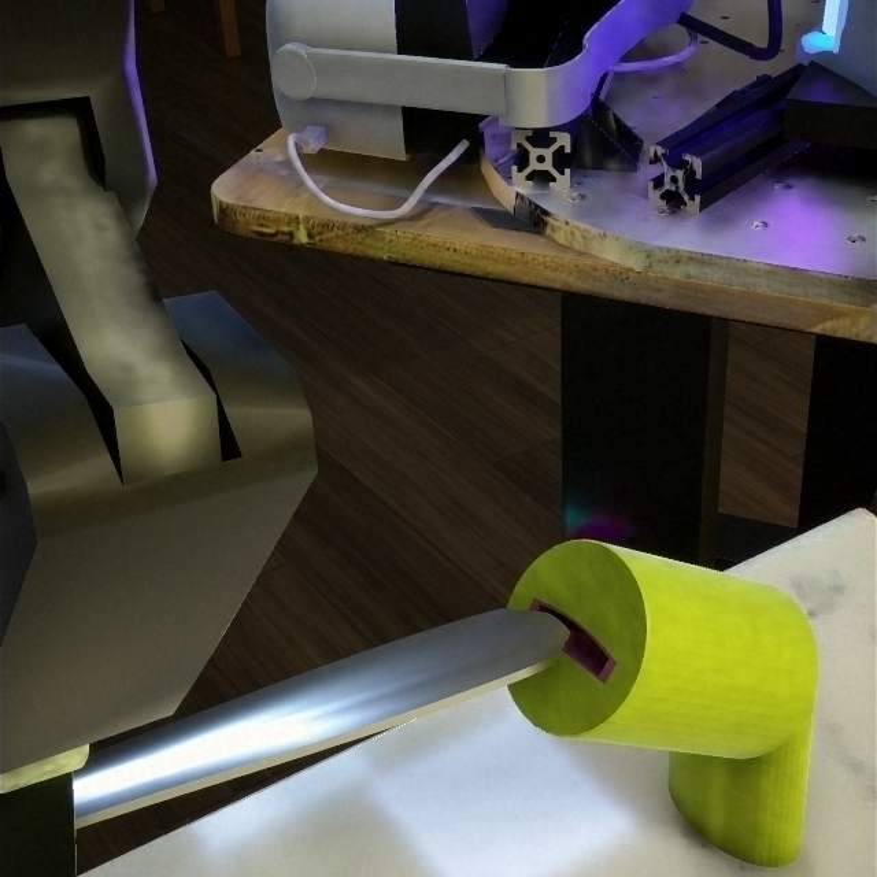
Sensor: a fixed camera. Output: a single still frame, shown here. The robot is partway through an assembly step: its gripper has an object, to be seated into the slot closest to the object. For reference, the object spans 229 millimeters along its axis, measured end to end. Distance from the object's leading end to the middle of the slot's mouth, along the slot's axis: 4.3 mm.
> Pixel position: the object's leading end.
[557, 624]

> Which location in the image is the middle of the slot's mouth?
[570, 636]

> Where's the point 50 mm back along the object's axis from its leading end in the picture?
[302, 713]

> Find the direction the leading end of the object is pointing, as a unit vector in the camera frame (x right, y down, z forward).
[0.82, -0.21, 0.53]

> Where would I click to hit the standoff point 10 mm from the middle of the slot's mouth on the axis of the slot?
[530, 629]

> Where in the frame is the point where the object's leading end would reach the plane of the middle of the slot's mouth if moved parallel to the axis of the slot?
[574, 627]

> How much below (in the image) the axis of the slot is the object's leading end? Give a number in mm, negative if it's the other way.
-1.6

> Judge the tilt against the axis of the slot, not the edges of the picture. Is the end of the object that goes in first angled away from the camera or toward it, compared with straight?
toward

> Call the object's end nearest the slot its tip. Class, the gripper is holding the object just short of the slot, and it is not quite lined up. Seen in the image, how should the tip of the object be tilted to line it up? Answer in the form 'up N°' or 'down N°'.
down 24°

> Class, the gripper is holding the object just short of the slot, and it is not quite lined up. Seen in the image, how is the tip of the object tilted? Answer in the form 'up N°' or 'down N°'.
up 24°
